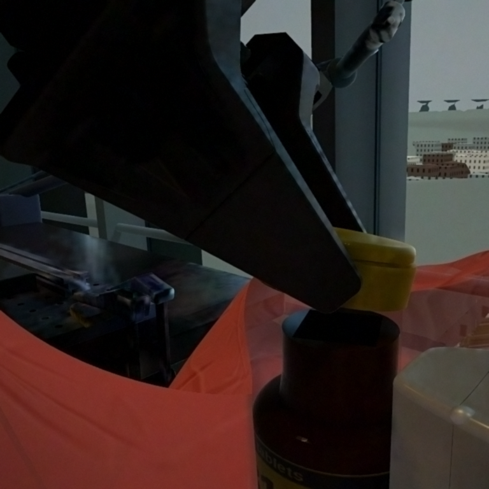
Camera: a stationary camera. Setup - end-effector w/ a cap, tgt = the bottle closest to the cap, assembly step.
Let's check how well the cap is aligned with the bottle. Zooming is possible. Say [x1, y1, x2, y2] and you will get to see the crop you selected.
[210, 180, 430, 400]
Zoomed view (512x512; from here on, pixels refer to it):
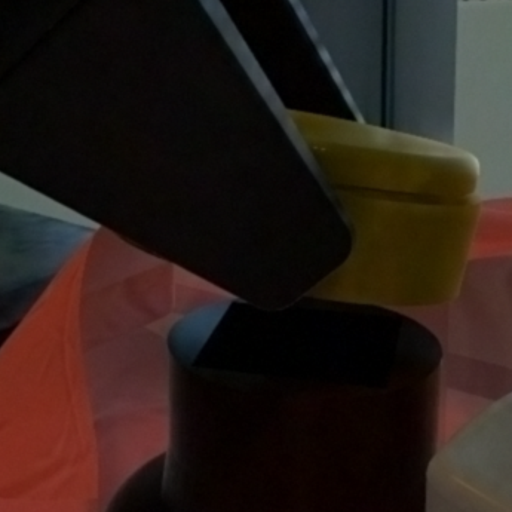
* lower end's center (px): [280, 252]
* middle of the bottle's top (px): [301, 340]
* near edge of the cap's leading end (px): [281, 292]
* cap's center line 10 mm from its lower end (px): [296, 166]
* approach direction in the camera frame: [0.03, 0.98, 0.21]
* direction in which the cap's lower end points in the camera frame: [-0.16, 0.98, 0.13]
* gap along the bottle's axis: 11 mm
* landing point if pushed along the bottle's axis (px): [279, 338]

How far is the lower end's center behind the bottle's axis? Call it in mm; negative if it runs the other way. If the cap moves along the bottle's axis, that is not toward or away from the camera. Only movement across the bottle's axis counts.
0

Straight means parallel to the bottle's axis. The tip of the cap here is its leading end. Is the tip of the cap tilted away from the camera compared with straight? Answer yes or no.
no

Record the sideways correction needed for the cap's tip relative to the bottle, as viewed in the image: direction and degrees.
Right, 10°

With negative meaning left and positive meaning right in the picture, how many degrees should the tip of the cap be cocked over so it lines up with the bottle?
10°
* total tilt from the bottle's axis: 12°
